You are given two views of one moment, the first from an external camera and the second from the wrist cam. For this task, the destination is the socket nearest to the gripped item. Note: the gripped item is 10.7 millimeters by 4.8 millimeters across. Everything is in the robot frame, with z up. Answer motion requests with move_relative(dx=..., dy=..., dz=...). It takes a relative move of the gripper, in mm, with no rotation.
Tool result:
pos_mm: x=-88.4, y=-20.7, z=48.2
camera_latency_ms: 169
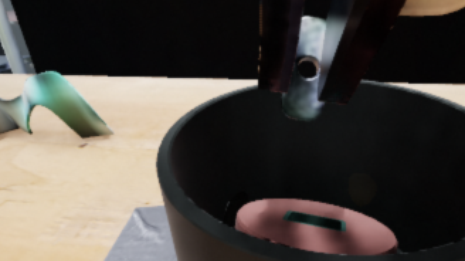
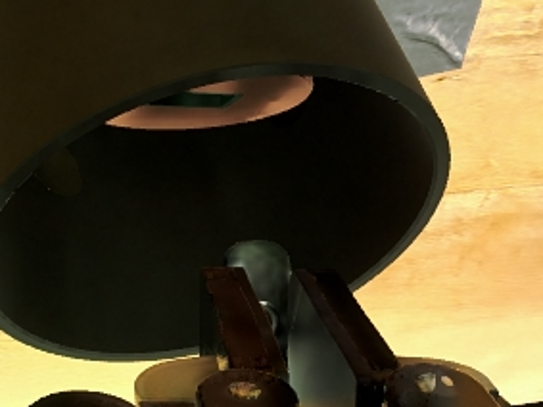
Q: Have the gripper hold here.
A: move_relative(dx=0.0, dy=0.0, dz=0.0)
